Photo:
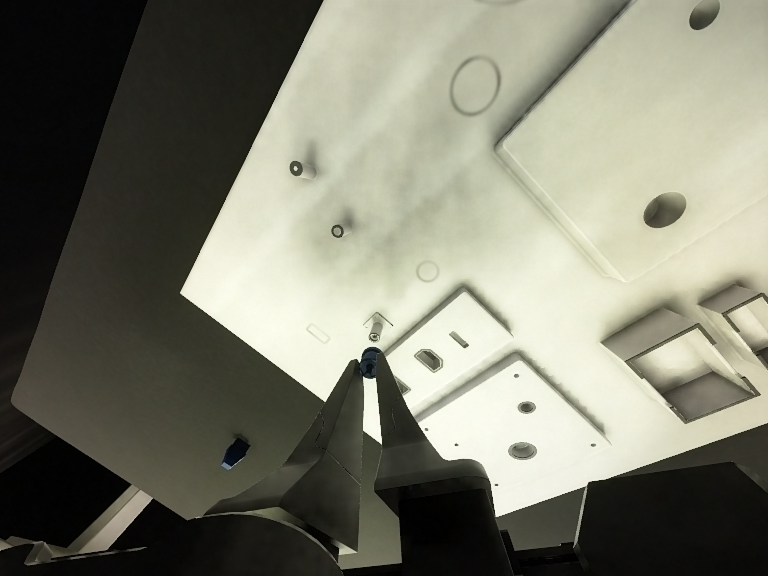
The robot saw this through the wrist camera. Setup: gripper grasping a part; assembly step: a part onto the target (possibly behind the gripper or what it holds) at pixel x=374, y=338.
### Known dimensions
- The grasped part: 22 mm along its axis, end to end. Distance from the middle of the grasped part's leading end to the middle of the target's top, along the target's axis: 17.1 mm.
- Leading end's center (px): (373, 356)
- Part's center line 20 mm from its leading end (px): (368, 373)
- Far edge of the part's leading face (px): (370, 366)
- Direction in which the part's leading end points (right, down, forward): [0.09, -0.17, 0.98]
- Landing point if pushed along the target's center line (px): (377, 341)
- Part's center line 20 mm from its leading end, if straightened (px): (366, 379)

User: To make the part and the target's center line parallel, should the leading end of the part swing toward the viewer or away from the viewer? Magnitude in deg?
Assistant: Toward, 11.8°

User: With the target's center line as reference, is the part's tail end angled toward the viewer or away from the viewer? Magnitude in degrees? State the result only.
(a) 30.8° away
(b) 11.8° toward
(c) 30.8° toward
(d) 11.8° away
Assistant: b

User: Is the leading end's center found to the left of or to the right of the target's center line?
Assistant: Right

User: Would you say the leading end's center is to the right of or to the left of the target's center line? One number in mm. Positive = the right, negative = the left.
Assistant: 3.1

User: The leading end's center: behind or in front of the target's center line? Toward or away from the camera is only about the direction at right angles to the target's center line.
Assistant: Behind

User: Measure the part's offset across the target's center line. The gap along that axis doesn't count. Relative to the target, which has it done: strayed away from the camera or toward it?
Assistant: away
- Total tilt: 11.8°
